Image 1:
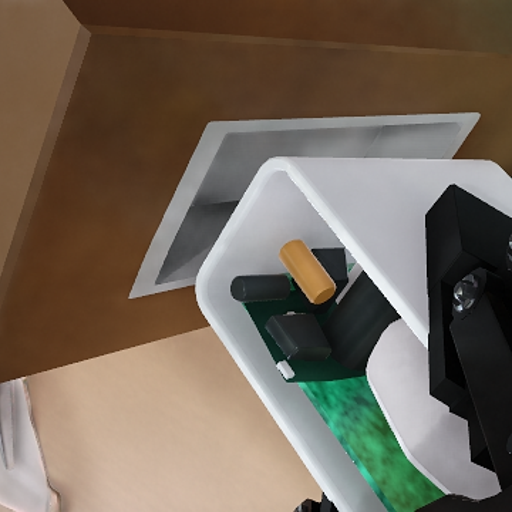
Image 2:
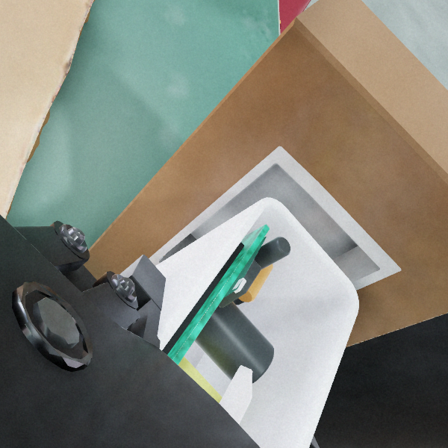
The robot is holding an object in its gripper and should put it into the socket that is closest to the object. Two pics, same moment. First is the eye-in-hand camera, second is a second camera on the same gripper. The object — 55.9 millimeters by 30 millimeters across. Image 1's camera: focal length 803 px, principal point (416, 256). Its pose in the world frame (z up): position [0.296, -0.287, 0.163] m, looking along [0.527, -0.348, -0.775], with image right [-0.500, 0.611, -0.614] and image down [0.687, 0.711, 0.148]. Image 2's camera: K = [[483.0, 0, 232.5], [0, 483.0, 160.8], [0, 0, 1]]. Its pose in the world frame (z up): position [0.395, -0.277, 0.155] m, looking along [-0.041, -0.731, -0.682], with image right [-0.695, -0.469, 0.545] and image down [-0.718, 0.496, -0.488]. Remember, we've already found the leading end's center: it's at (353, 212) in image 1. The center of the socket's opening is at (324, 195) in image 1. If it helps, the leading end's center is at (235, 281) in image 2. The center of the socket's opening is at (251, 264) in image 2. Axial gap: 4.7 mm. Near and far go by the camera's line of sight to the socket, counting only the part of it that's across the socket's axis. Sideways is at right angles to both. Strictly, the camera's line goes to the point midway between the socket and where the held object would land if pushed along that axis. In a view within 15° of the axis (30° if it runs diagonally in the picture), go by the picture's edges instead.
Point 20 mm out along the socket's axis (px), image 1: (394, 279)
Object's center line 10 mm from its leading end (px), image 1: (386, 253)
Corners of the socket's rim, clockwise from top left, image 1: (224, 133), (466, 121), (388, 235), (151, 286)
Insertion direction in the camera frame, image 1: [-0.61, -0.71, 0.35]
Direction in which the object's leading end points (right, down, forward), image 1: [-0.60, -0.71, 0.37]
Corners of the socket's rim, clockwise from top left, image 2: (156, 261), (276, 161), (382, 268), (233, 337)
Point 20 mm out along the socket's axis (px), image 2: (210, 325)
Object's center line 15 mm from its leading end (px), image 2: (204, 328)
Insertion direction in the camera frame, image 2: [0.47, -0.50, 0.73]
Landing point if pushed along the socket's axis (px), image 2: (244, 269)
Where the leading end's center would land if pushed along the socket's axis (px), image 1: (337, 193)
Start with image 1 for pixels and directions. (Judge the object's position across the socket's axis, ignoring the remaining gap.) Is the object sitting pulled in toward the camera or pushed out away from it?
Pushed out away from the camera, 2.5 mm.
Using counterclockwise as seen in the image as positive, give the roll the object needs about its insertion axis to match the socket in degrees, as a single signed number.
4
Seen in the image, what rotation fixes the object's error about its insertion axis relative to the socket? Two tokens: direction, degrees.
anticlockwise 4
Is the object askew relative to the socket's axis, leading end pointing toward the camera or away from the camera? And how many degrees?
Away, 1°
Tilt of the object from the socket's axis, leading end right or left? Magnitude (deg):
Right, 1°
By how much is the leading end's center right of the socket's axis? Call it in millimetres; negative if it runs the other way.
2.0
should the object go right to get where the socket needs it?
no
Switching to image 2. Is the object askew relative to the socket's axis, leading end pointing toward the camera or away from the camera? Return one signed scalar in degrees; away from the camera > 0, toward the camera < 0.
1
